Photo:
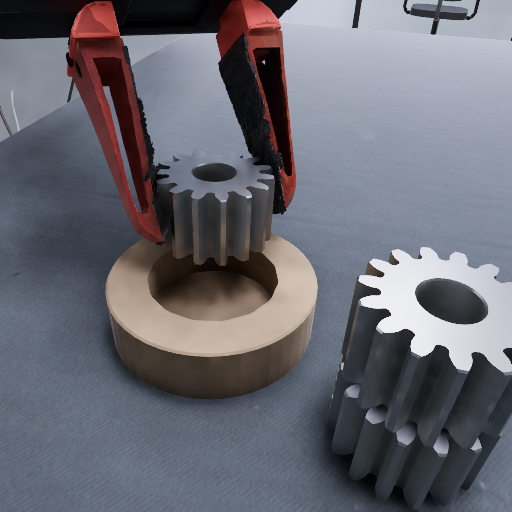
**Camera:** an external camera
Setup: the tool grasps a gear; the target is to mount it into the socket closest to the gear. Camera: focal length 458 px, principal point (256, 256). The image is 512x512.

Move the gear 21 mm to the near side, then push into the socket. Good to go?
Yes. It's already straight, so go ahead.
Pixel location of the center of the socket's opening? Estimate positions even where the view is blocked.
(213, 275)
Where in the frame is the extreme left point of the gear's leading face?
(157, 233)
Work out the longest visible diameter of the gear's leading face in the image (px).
113 px
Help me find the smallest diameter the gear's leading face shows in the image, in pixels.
60 px
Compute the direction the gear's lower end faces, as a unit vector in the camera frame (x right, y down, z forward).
[-0.05, 0.82, 0.57]
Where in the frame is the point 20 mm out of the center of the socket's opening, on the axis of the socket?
(212, 226)
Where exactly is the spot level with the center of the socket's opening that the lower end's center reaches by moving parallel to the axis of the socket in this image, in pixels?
(214, 241)
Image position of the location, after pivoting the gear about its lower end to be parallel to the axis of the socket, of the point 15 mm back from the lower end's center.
(214, 198)
